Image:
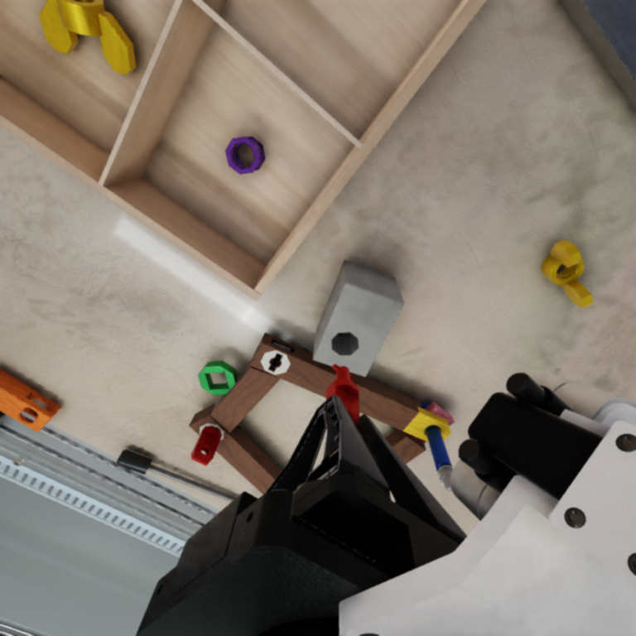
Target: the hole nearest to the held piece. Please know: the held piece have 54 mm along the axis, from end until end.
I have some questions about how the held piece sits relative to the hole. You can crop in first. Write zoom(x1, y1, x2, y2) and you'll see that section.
zoom(290, 300, 420, 430)
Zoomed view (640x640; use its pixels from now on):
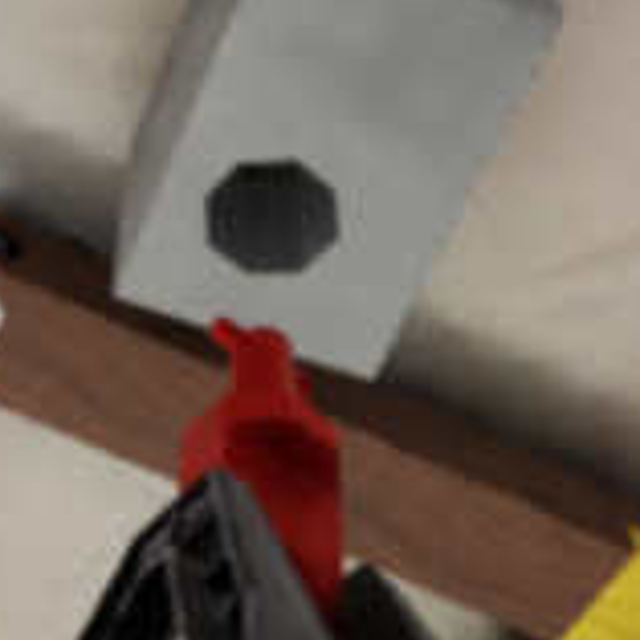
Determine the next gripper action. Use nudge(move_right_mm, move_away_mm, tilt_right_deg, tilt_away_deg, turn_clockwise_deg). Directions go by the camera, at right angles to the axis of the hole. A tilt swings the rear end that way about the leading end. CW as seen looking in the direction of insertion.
nudge(1.6, 1.7, 1, 0, 0)
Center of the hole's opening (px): (271, 218)
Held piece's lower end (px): (262, 345)
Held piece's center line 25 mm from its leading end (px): (261, 474)
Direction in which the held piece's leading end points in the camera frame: [0.07, -0.46, 0.88]
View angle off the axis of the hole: 32°
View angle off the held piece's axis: 36°
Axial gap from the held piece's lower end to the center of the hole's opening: 33.3 mm
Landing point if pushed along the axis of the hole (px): (260, 208)
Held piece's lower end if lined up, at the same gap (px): (274, 356)
